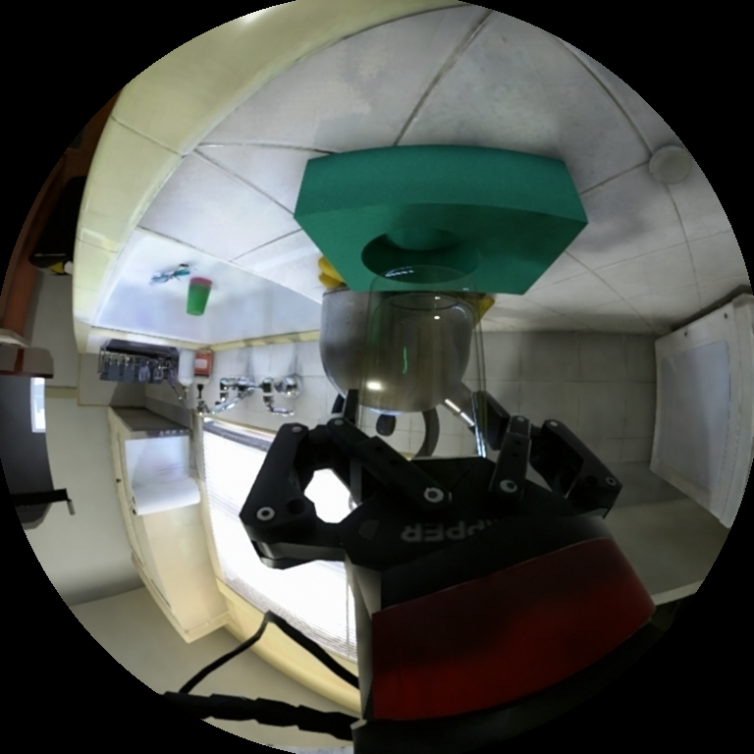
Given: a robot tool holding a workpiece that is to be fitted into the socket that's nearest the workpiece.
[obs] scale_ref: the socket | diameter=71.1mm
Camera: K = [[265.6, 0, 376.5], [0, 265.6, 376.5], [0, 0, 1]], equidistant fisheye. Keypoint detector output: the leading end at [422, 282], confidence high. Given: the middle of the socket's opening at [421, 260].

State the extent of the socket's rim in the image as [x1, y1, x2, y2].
[361, 227, 481, 283]

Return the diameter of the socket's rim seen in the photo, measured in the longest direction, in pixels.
120 px

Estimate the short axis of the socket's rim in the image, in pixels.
56 px

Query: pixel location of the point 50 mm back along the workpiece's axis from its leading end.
[423, 364]

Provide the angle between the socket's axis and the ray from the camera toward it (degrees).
62.2°

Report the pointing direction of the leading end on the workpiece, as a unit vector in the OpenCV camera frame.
[0.02, -1.00, -0.03]

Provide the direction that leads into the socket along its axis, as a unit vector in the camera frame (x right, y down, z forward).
[0.04, -1.00, 0.04]

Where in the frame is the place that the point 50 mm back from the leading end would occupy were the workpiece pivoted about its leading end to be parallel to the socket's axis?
[422, 364]

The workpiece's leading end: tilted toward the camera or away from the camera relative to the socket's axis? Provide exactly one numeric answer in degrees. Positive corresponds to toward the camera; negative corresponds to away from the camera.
+4.5

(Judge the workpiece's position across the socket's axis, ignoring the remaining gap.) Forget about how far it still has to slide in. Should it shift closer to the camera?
Yes

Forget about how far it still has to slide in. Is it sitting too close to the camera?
No

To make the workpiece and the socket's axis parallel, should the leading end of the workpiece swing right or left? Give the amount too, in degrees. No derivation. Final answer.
Right, 0.8°

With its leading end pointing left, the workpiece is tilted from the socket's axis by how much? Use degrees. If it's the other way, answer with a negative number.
+0.8

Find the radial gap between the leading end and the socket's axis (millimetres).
7.3 mm
